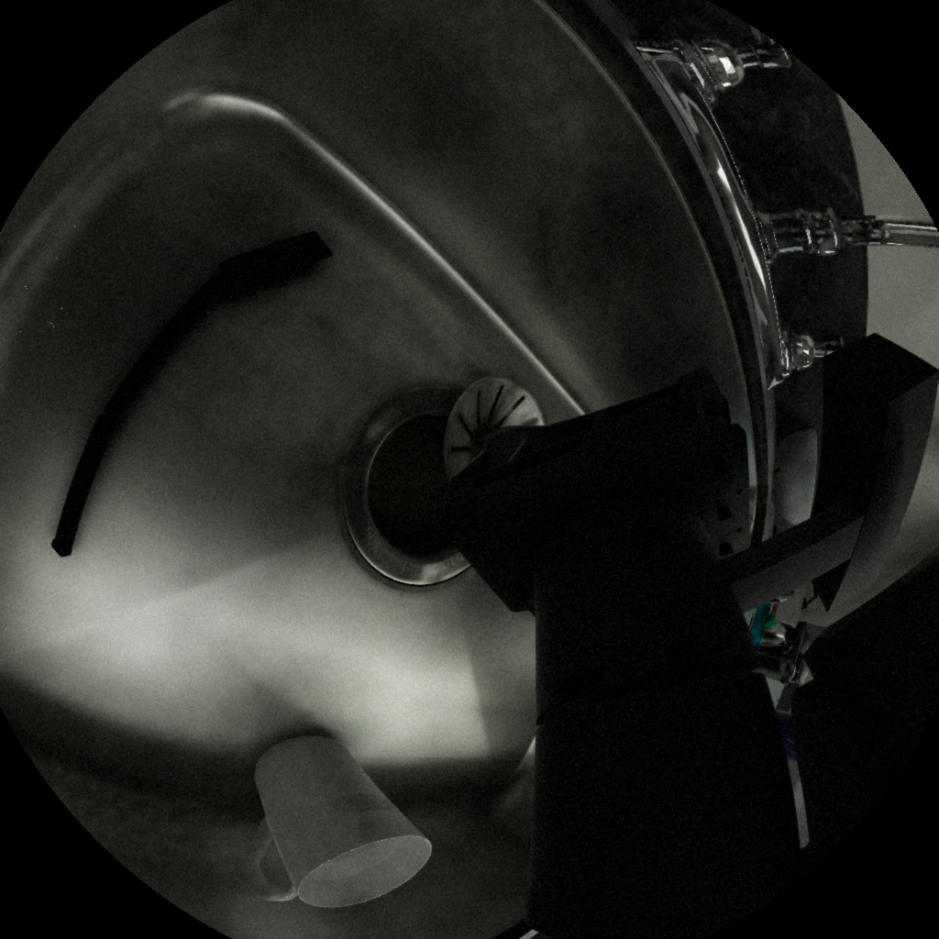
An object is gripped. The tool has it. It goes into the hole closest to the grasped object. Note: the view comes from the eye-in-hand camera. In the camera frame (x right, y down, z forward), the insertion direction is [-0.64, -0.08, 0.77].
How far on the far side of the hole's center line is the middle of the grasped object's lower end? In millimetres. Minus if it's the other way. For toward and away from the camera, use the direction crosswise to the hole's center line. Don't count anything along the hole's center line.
22.9
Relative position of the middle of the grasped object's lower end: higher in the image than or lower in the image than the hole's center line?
Higher
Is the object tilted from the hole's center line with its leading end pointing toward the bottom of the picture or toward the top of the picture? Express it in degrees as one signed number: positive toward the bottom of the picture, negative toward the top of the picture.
0
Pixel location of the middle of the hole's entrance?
[439, 489]
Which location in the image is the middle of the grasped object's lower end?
[486, 447]
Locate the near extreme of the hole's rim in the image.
[339, 480]
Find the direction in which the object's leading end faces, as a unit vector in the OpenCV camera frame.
[-0.65, -0.08, 0.76]
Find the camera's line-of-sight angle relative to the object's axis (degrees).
43°
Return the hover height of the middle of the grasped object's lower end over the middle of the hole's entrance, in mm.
9.0 mm
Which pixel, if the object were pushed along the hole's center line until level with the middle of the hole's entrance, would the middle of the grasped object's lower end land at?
[476, 446]
